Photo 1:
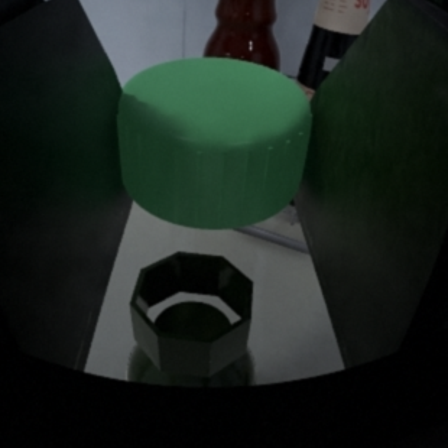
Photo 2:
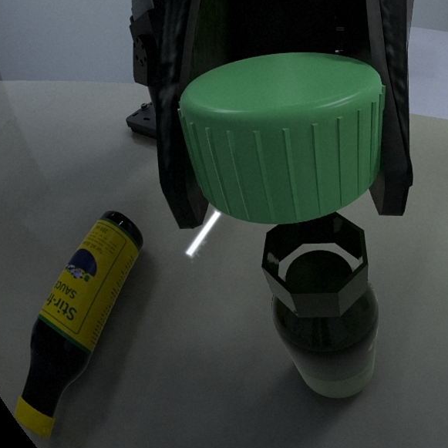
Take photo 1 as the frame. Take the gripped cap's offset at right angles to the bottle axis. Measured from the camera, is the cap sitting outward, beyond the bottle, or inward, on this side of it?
Outward
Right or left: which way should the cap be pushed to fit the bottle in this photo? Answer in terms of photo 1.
It should be pushed to the left.
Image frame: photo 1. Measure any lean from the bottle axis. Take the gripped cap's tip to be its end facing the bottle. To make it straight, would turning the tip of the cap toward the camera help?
Yes
